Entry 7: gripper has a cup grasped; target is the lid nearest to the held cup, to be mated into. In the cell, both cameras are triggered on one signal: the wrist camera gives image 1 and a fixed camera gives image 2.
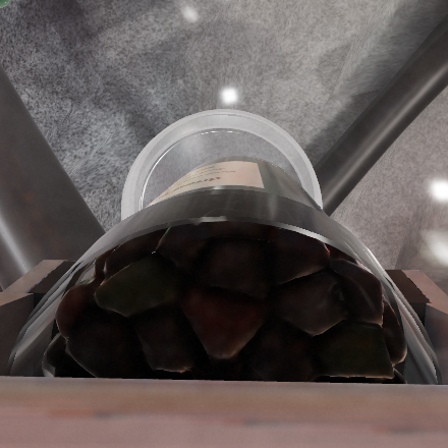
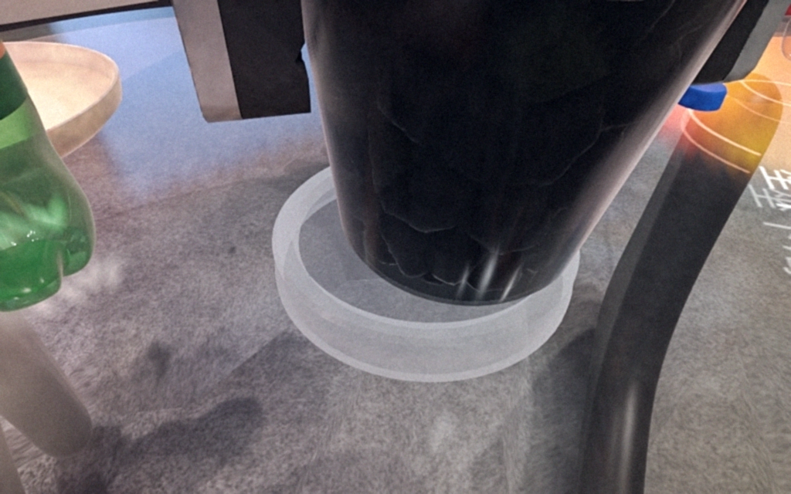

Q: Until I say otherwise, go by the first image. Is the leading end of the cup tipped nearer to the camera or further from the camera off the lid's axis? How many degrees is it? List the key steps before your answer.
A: If it were straight, the cup would be seen about 21° from end-on
It's seen about 25° from end-on
Its rear end leans 25 - 21 = 4° further from the camera, so its leading end points nearer to the camera
Final answer: 4° nearer

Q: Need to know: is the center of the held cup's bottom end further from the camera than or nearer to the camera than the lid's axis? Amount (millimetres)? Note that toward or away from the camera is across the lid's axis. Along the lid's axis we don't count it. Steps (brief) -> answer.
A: The first image: leading end at (238, 229), lid at (221, 213)
The second image: leading end at (456, 217), lid at (424, 220)
Let g be the gap along the axis, d the offset away from the first image's camera, and s the offset to the right in the first image
s ≈ 6.5 mm
In the first image it looks 3.4 mm out along the axis: 0.32 g + 0.94 d - 0.08 s = 3.4
In the second image it looks 1.1 mm out along the axis: 0.79 g - 0.6 d + 0.11 s = 1.1
Solving: g = 2.9 mm, d = 3.2 mm
Final answer: 3.2 mm further

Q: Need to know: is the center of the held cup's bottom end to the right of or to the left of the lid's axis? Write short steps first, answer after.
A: Leading end at (238, 229), lid at (221, 213)
Gap along the axis ≈ 2.9 mm
Pushed straight in, it lands at (238, 226)
Its miss has a component of 19.1 px to the right
Scale that way ≈ 2.94 px/mm
Offset = 19.1 / 2.94 = 6.5 mm
Final answer: right

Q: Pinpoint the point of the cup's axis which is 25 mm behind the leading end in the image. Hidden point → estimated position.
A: (235, 270)

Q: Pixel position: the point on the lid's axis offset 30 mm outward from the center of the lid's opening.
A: (211, 251)

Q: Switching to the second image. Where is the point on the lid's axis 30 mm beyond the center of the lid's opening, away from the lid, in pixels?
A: (433, 93)

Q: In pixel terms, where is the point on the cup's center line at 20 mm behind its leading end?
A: (471, 139)

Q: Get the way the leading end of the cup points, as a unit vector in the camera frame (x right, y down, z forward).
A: [-0.05, 0.70, 0.71]

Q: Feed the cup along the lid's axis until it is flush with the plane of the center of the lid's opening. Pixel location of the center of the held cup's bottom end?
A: (455, 227)
